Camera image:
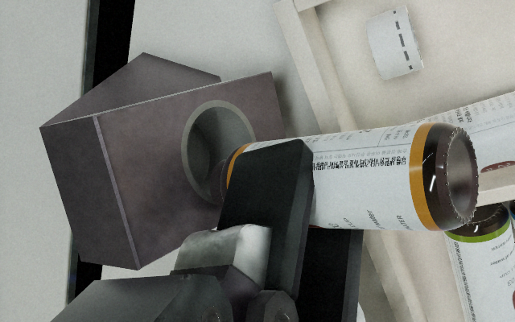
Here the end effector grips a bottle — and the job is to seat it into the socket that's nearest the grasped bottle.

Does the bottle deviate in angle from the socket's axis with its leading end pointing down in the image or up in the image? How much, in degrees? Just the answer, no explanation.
1° down
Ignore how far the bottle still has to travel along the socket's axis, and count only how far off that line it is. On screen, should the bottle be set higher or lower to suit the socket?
higher
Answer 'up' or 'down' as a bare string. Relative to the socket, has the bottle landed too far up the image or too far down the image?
down
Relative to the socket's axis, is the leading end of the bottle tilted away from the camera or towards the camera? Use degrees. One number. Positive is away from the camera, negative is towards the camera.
-1
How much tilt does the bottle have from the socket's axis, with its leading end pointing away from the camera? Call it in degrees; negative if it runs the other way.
-1
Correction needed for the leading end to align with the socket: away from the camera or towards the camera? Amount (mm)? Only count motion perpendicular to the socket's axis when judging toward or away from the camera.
0.5 mm away
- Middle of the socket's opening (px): (222, 152)
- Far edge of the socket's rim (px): (253, 151)
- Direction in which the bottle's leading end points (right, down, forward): [-0.75, 0.06, 0.65]
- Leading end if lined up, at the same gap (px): (227, 151)
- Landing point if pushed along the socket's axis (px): (223, 185)
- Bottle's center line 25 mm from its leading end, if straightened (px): (293, 183)
